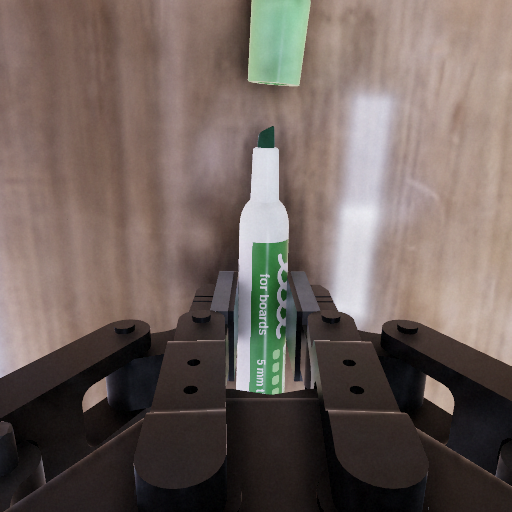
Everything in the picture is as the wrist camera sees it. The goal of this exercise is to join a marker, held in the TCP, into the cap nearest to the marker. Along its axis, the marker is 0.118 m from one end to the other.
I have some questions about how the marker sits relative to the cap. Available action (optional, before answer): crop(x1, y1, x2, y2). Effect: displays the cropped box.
crop(160, 30, 380, 250)
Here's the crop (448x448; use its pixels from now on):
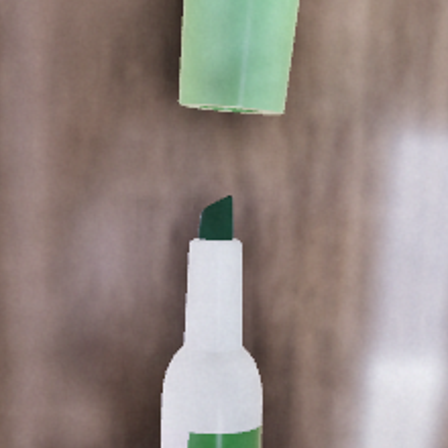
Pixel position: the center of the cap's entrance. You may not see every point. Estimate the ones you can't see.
(231, 109)
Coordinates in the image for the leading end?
(222, 195)
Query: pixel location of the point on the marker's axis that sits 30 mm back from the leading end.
(217, 390)
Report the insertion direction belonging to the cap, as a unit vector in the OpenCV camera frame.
[0.09, -0.95, -0.31]
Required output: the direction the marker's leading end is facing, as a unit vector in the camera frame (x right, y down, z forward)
[0.02, -0.95, -0.30]
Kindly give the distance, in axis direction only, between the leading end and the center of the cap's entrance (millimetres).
12 mm
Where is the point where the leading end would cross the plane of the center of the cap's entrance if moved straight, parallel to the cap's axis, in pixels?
(230, 108)
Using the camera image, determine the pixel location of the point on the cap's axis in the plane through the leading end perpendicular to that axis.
(223, 194)
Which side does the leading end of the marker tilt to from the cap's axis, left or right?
Left
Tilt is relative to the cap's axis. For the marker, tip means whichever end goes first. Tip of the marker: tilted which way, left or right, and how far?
4° to the left
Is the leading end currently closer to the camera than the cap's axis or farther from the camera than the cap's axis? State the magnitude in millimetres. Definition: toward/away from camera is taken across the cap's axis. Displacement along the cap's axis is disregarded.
Hard to tell from this view: probably between 16 mm closer and 9 mm farther. I'd look again from closer, or from another side.
